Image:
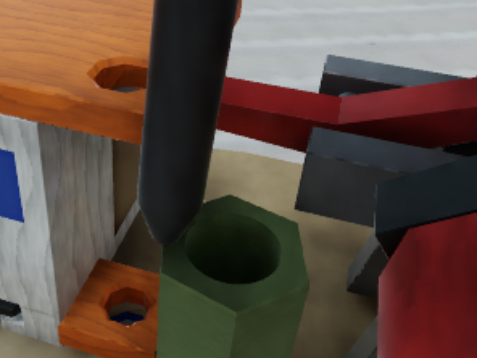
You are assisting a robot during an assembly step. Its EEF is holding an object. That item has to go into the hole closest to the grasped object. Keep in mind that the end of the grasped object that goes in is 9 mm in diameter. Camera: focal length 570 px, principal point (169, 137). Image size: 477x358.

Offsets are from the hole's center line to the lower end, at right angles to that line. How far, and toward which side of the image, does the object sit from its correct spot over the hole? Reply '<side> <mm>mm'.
left 10mm
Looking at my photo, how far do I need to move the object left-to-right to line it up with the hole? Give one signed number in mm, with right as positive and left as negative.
+10 mm
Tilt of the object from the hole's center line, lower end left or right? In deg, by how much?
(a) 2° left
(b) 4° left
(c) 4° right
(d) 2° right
b
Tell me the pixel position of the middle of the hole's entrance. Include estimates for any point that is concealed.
(233, 246)
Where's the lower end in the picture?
(165, 235)
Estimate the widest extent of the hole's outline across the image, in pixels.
98 px
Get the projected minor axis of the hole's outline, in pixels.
69 px
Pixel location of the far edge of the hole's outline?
(233, 213)
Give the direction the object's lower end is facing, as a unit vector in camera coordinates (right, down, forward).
[-0.10, 0.82, 0.57]
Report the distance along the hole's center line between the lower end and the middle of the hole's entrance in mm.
2 mm
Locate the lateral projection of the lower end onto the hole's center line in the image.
(234, 237)
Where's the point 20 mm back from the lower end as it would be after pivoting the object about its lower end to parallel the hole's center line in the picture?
(170, 116)
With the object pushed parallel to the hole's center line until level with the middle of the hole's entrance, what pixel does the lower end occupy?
(164, 243)
